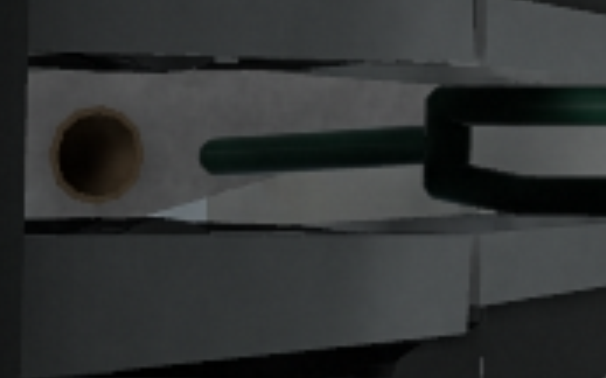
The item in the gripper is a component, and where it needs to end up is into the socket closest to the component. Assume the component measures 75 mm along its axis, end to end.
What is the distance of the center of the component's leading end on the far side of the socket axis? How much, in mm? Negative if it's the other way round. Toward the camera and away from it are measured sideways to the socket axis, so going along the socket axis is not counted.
1.6
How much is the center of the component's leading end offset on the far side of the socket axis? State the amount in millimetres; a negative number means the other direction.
1.6
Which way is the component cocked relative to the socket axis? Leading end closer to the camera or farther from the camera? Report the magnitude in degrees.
Farther, 1°
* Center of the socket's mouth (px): [98, 155]
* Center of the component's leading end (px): [211, 156]
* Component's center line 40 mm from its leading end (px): [524, 154]
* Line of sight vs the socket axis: 40°
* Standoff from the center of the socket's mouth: 13.1 mm
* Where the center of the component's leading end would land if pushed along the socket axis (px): [112, 157]
